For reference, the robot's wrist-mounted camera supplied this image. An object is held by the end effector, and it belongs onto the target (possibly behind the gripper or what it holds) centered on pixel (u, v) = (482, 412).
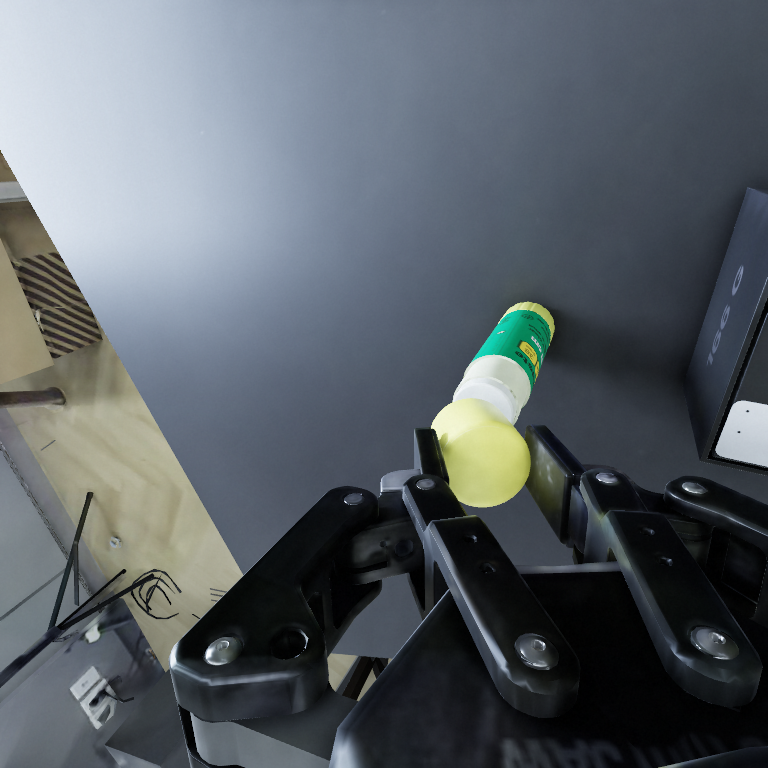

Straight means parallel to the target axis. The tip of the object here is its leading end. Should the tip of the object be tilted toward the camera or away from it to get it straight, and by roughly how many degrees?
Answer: Toward the camera, 21°

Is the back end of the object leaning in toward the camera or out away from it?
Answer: toward

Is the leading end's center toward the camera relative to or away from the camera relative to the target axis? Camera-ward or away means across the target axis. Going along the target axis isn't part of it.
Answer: away

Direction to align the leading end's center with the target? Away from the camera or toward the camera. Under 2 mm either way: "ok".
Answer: toward

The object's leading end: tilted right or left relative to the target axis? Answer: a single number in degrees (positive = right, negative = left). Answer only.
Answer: -18
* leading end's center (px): [469, 436]
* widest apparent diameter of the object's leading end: 81 px
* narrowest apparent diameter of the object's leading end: 75 px
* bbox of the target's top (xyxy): [451, 383, 514, 439]
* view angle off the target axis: 31°
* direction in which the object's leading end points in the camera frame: [-0.01, -0.23, 0.97]
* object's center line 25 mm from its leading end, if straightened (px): [450, 472]
